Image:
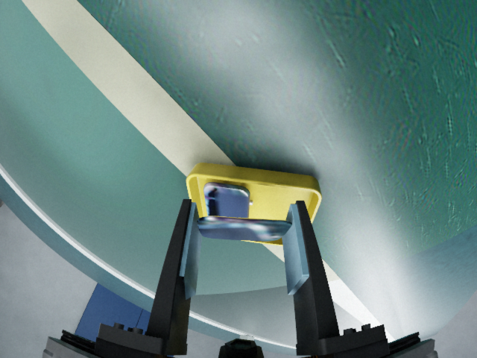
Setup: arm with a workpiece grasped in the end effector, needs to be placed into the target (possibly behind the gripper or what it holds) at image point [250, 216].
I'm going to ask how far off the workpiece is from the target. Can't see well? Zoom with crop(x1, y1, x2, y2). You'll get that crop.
crop(140, 50, 430, 340)
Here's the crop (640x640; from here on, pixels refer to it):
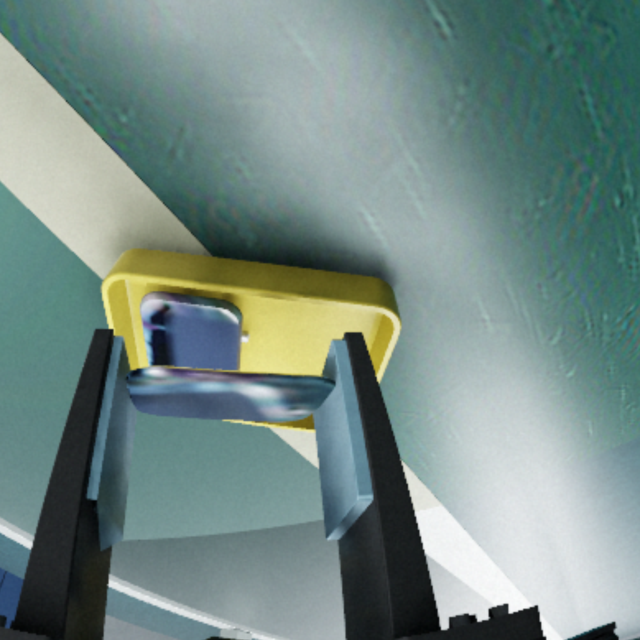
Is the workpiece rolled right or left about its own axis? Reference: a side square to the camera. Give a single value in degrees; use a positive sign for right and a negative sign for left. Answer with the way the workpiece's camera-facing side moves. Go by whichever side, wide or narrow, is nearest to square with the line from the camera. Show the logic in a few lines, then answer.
Across its leading end, its midline runs from (132, 387) to (319, 397)
Square to the camera, that would run from (133, 390) to (322, 394)
So it's rolled about 7° right
So: 7
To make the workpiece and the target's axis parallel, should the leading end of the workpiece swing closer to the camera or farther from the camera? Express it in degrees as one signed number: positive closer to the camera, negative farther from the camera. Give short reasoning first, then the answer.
If it were straight, the workpiece would be seen about 54° from end-on
It's seen about 74° from end-on
Its rear end leans 74 - 54 = 20° farther from the camera, so its leading end points closer to the camera
So: -20
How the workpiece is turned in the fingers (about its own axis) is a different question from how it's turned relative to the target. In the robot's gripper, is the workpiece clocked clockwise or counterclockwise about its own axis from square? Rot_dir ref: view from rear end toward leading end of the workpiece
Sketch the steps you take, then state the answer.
Across its leading end, its midline runs from (132, 387) to (319, 397)
Square in the fingers, that would run from (133, 390) to (321, 395)
So it's rolled about 6° clockwise
So: clockwise
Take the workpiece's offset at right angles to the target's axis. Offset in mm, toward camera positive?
32.5 mm
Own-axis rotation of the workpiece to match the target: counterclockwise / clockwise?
counterclockwise
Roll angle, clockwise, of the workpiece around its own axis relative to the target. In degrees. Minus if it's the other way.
7
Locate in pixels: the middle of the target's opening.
(243, 367)
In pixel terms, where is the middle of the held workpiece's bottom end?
(227, 394)
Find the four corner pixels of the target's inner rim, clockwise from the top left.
(103, 275), (400, 313), (351, 434), (130, 401)
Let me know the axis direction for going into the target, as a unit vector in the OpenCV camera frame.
[0.18, -0.64, 0.74]
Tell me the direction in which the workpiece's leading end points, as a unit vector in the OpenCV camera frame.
[0.03, -0.87, 0.49]
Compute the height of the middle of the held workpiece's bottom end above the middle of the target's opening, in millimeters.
35.3
